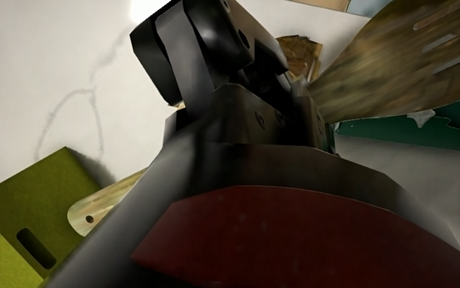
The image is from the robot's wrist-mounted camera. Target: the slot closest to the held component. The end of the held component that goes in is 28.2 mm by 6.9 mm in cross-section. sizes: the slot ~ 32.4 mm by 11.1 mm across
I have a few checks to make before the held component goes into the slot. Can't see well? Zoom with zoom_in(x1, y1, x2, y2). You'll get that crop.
zoom_in(10, 138, 160, 288)
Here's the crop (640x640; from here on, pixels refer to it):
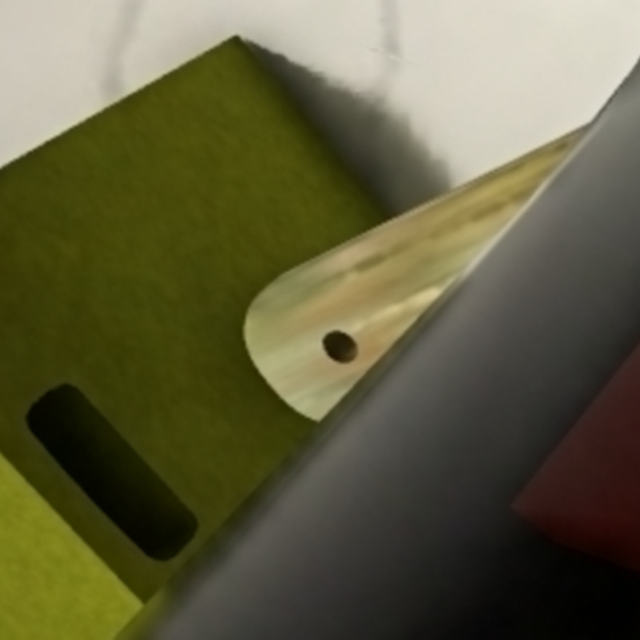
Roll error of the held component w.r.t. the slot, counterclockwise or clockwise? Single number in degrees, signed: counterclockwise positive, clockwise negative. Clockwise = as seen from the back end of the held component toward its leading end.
1
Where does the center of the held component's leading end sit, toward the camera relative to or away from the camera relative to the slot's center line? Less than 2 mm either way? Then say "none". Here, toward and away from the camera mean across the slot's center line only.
away
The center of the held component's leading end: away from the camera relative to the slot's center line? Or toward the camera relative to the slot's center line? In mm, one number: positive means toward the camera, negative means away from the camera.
-21.6
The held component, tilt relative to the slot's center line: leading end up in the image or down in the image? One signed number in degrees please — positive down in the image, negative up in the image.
-5
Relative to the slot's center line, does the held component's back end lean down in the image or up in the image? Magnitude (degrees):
down, 5 degrees
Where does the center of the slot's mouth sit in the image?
(113, 474)
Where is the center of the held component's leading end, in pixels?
(274, 374)
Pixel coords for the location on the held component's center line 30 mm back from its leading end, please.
(406, 308)
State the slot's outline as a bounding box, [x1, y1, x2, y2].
[26, 385, 198, 559]
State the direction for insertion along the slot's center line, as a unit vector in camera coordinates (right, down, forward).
[-0.81, 0.50, 0.30]
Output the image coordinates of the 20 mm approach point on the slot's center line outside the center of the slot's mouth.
(196, 420)
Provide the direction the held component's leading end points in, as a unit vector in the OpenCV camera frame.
[-0.85, 0.43, 0.31]
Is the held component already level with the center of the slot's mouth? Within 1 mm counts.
no
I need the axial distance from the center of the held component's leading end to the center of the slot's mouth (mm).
15.6 mm
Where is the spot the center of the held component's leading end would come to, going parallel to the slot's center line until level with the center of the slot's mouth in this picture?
(213, 413)
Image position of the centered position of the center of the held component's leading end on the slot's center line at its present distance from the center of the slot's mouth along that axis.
(177, 432)
